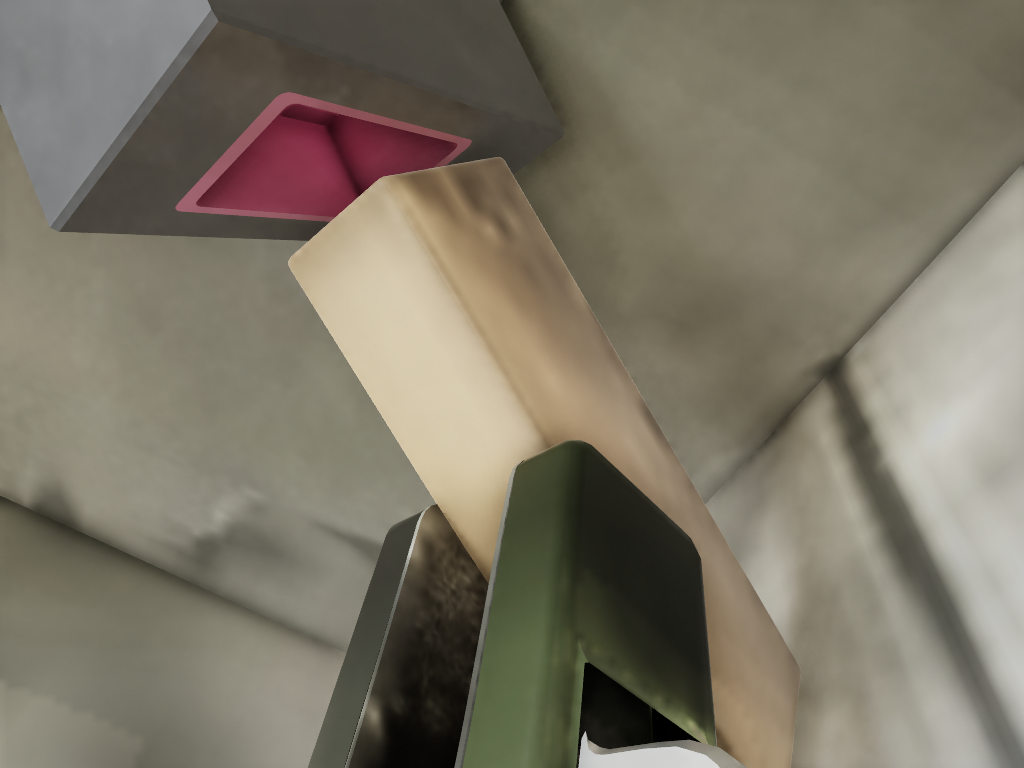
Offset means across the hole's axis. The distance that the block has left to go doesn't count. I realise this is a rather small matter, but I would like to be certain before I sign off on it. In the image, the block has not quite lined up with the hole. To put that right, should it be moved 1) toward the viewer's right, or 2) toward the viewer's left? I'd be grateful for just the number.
2
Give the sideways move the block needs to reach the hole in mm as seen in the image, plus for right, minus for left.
-4.9 mm
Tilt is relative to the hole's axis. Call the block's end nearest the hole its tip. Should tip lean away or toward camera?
away
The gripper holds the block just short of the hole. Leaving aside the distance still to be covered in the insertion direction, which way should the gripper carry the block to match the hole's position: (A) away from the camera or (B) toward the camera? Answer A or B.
A
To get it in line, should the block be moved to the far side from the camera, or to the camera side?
To the far side from the camera, 1.3 mm.
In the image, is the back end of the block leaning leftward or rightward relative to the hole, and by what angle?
Rightward, 8°
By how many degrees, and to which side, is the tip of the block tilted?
8° to the left
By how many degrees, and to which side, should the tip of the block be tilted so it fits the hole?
8° to the right
